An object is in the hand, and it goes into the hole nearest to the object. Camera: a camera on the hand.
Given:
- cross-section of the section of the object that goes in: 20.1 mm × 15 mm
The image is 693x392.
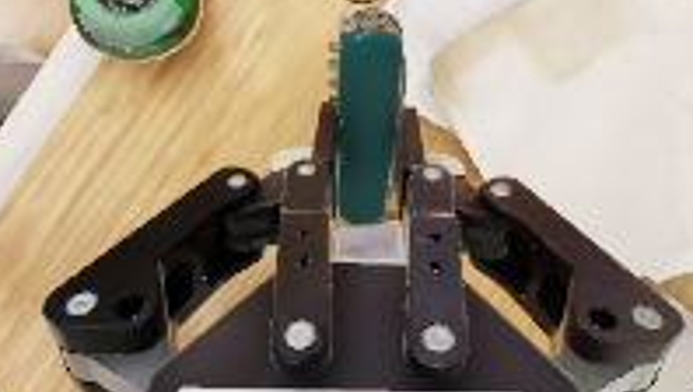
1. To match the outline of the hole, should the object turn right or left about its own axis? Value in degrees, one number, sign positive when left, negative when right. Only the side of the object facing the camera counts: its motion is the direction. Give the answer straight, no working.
-12.3

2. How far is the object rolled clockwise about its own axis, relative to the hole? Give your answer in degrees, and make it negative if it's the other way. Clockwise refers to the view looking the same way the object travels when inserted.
12.3

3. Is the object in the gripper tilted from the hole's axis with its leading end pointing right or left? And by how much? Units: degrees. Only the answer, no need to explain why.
1.5° left

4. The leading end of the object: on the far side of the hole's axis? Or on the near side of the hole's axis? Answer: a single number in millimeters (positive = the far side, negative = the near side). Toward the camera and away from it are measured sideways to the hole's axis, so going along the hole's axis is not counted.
12

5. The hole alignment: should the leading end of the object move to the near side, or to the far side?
Near side

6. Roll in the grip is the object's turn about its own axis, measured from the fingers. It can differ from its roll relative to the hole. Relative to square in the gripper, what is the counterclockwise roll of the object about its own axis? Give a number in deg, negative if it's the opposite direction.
-1.1

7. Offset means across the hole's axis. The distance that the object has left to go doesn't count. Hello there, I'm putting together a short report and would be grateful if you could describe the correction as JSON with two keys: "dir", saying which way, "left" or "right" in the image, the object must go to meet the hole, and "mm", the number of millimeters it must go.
{"dir": "right", "mm": 4}

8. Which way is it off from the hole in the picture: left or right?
Left
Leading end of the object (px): (361, 213)
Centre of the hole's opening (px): (370, 247)
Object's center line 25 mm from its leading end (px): (363, 172)
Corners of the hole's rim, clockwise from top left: (336, 231), (396, 222), (407, 263), (343, 273)
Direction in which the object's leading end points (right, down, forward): [-0.05, 0.72, 0.70]
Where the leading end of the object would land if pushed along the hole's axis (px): (361, 222)
